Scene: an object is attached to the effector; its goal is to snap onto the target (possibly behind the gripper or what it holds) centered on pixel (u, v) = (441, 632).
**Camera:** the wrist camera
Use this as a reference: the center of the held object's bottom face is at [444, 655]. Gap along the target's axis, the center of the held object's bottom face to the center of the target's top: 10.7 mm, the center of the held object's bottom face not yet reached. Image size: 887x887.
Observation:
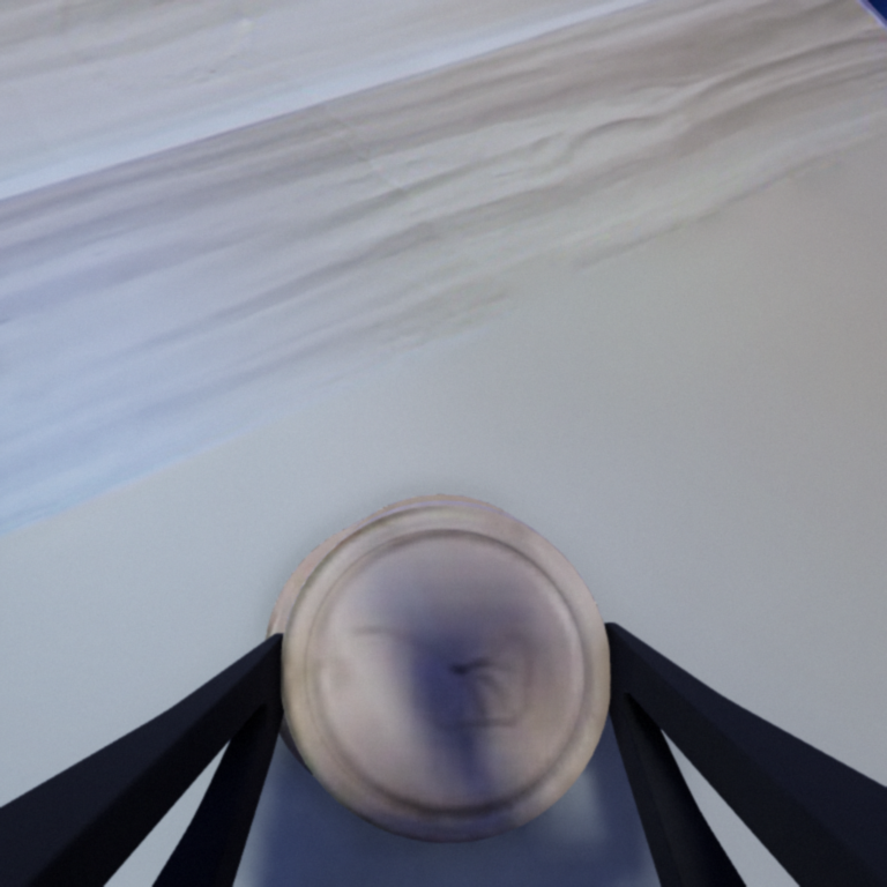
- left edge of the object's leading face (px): [291, 651]
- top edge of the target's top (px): [441, 492]
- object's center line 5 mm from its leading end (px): [444, 664]
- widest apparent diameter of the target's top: 304 px
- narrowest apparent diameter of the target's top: 279 px
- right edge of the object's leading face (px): [600, 658]
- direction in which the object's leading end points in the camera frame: [0.02, 0.04, 1.00]
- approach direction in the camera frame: [-0.05, 0.25, 0.97]
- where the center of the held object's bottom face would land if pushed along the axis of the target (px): [442, 646]
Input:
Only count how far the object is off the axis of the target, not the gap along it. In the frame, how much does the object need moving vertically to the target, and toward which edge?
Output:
3.5 mm, toward the top edge
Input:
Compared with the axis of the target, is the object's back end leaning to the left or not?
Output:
yes
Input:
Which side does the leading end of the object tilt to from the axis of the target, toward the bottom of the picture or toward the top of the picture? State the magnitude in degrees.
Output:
up, 12°
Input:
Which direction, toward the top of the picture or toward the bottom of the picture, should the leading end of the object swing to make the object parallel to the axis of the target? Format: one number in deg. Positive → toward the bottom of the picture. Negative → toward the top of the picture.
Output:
12
